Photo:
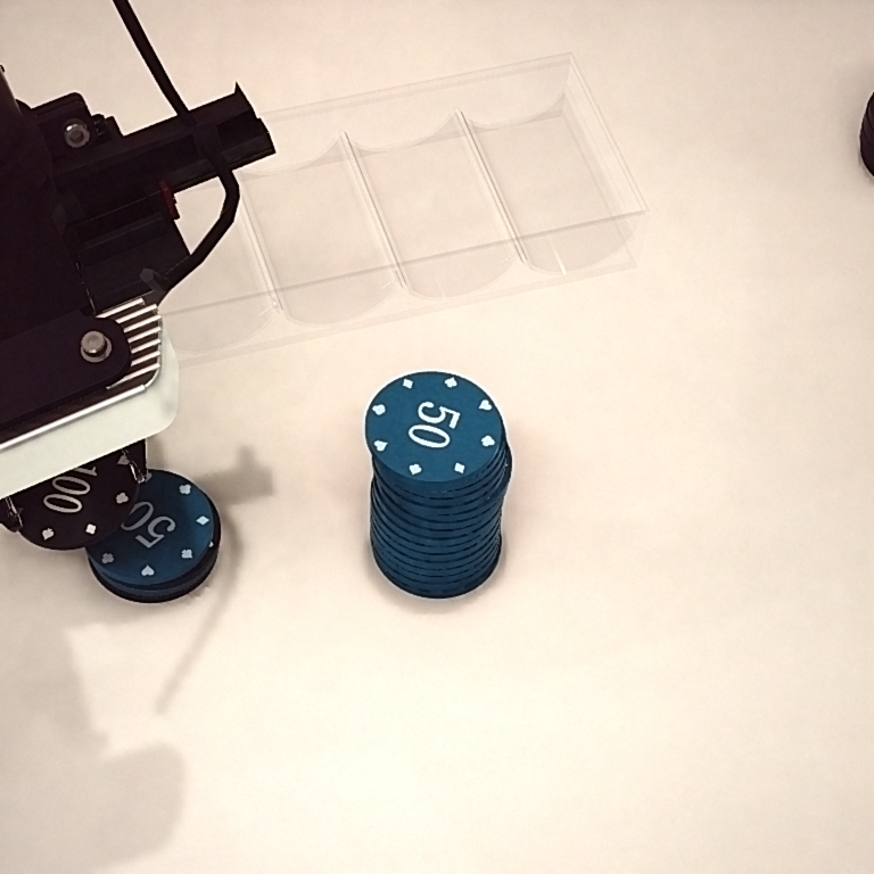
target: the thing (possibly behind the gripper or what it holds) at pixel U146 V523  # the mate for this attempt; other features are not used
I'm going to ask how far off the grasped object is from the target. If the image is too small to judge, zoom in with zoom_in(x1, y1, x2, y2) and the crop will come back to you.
zoom_in(0, 330, 310, 640)
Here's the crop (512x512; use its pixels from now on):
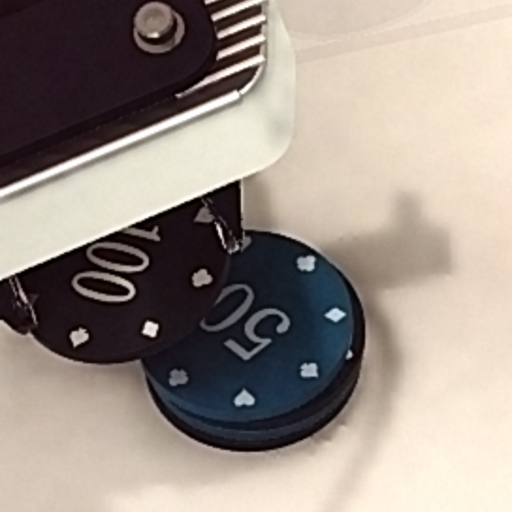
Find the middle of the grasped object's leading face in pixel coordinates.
[121, 266]
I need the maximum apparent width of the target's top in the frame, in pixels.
220 px
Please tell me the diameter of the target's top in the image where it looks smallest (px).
182 px
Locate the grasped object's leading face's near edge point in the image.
[133, 361]
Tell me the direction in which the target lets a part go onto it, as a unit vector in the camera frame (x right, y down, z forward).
[-0.04, 0.58, 0.81]
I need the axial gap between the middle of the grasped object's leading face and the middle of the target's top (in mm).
17.0 mm
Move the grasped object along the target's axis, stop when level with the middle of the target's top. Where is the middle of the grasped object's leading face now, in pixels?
[129, 321]
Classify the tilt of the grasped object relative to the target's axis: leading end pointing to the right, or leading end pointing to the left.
Right
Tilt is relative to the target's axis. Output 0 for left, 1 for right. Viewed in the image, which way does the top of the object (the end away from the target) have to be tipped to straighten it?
1
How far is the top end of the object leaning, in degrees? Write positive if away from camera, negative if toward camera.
-1.7°
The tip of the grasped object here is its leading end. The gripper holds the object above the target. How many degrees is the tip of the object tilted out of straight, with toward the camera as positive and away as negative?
-1.7°
